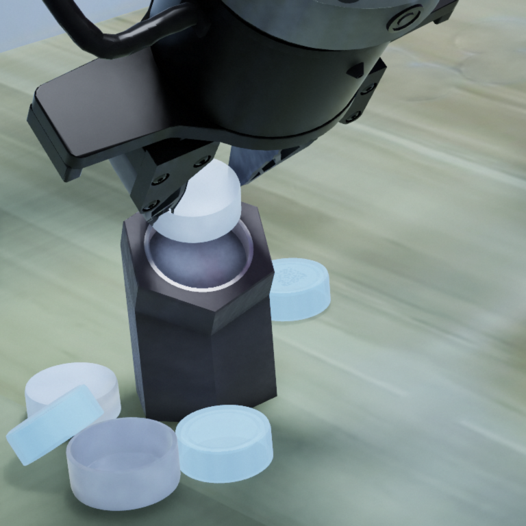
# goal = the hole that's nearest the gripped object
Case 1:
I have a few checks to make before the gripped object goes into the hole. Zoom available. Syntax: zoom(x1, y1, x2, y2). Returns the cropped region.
zoom(80, 80, 340, 340)
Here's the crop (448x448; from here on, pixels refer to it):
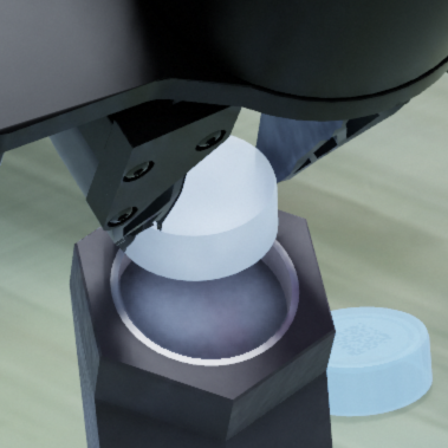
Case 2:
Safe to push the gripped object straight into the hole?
No. Tilt the gripped object's tail end 9° right and 11° closer to the camera, pivoting on its leading end. Move the gripped object 3.7 mm right and 10.2 mm closer to the camera. Then guide it straight in.
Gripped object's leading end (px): (197, 226)
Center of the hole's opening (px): (205, 285)
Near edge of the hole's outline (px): (192, 357)
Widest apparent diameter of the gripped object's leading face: 162 px
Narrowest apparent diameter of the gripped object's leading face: 108 px
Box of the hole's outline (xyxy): [117, 214, 292, 359]
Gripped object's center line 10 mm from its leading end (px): (195, 189)
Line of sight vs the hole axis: 35°
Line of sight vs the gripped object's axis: 48°
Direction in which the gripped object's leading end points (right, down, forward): [0.00, 0.72, 0.69]
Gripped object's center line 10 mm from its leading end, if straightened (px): (202, 197)
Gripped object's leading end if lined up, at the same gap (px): (207, 271)
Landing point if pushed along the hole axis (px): (194, 241)
